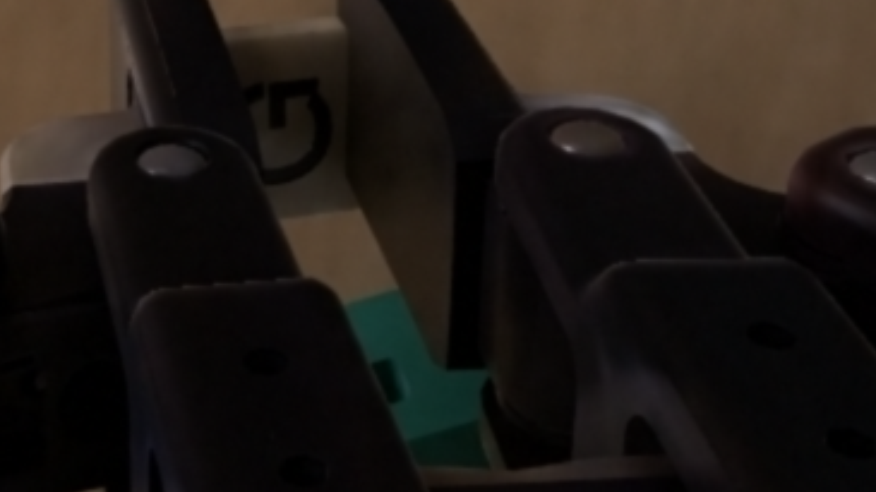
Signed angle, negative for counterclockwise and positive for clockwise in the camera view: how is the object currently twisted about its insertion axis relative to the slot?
-5°

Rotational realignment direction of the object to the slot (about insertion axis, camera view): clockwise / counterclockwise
clockwise

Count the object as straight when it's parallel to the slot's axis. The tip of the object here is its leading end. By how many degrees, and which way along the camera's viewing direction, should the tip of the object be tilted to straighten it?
4° away from the camera

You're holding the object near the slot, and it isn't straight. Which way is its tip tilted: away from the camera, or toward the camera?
toward

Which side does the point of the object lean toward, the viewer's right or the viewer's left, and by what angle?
The viewer's left, 13°

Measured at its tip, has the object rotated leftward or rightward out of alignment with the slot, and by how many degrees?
Leftward, 13°

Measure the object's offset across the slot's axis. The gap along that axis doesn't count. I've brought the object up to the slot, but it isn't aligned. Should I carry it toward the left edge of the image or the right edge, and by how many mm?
The left edge, 2.0 mm

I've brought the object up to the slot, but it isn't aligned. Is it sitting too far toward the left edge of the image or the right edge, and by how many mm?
The right edge, 2.0 mm

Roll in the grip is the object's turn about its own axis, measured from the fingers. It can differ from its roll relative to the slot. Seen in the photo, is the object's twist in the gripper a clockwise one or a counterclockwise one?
It's a counterclockwise twist.

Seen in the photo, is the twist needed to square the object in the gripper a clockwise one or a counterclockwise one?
It's a clockwise twist.

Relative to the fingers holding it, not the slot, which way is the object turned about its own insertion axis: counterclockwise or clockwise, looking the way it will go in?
Counterclockwise
